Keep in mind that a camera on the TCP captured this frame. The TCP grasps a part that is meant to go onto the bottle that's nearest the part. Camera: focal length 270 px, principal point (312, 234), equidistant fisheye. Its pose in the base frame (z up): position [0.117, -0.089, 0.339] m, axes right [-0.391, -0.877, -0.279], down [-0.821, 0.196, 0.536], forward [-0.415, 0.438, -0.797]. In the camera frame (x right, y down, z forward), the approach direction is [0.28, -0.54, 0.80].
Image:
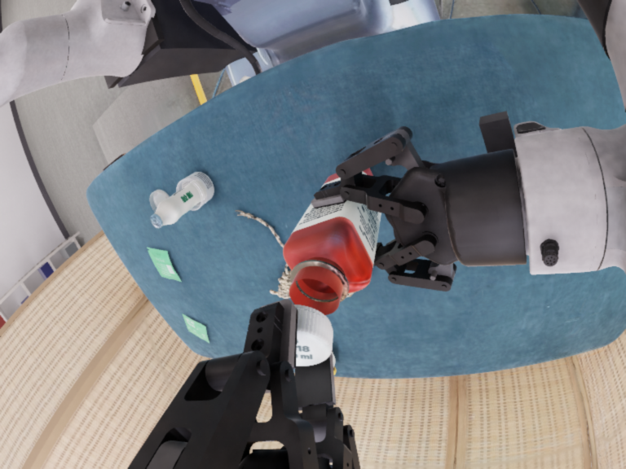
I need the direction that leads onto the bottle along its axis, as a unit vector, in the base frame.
[0.00, 0.00, -1.00]
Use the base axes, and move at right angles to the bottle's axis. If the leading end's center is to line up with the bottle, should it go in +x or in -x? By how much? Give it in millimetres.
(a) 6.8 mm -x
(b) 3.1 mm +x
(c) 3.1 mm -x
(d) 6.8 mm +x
a
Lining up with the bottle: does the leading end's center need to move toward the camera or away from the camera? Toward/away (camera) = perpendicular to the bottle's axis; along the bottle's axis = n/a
Away
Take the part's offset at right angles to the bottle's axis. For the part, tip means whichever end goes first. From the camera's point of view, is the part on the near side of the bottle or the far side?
The near side.
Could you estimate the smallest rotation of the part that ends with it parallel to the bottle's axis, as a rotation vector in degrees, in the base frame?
[-10, 5, 0]
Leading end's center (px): (298, 325)
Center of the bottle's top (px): (318, 285)
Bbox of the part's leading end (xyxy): [265, 303, 331, 343]
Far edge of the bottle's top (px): (311, 303)
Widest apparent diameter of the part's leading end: 67 px
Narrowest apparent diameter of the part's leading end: 38 px
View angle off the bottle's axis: 46°
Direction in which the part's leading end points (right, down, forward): [0.08, -0.57, 0.82]
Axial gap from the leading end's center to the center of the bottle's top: 42.6 mm
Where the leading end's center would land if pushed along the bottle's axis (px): (317, 277)
